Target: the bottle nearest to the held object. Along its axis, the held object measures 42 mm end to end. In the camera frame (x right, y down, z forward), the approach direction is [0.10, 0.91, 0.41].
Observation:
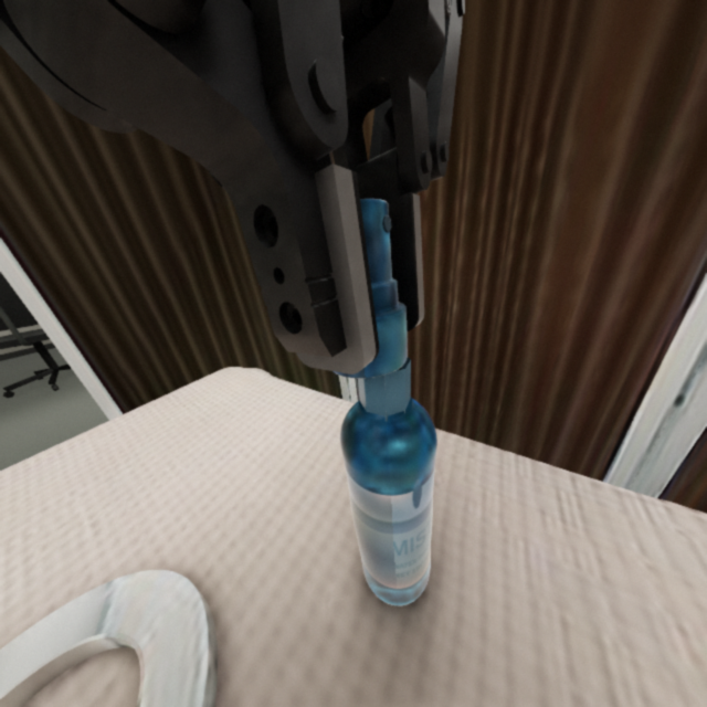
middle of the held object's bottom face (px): [367, 360]
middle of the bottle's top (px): [382, 360]
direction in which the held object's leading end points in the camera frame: [0.09, 0.92, 0.39]
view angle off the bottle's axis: 64 degrees
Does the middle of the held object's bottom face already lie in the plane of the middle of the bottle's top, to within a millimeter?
no
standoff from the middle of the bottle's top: 3.8 mm
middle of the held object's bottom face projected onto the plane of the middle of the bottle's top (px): [368, 371]
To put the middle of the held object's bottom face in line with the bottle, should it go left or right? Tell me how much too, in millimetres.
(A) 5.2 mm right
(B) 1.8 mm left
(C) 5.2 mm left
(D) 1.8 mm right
A
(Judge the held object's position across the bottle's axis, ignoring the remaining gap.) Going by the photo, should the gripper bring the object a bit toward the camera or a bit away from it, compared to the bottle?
A bit away from the camera, 7.4 mm.
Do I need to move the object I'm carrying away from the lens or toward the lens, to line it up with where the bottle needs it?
I need to move it away from the lens.
